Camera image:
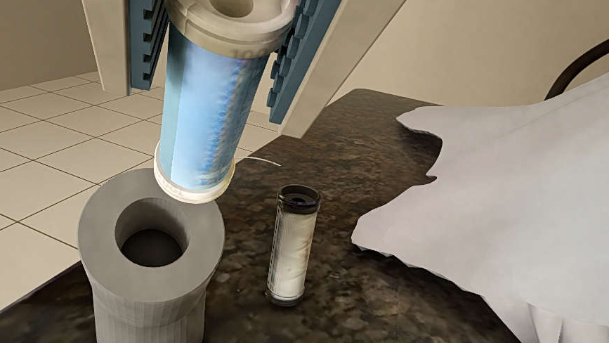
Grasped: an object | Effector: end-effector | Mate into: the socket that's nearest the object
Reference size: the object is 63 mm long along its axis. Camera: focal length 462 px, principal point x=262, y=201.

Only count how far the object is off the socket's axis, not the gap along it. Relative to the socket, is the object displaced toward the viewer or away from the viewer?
Away from the viewer

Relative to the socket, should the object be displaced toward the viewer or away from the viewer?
Toward the viewer

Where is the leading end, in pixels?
x=193, y=169

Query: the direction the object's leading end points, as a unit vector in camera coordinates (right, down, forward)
[-0.23, 0.40, 0.88]

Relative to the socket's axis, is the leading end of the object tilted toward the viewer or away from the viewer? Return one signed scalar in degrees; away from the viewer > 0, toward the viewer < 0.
-0.4

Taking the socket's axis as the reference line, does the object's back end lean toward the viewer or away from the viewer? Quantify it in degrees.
Away, 0.4 degrees

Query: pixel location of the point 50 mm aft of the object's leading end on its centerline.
x=224, y=30

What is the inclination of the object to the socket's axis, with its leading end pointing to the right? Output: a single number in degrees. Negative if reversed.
0.0

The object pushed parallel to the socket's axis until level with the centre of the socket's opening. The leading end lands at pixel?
x=183, y=212

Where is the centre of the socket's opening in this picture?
x=153, y=231

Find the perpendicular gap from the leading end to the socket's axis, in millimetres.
11.3 mm
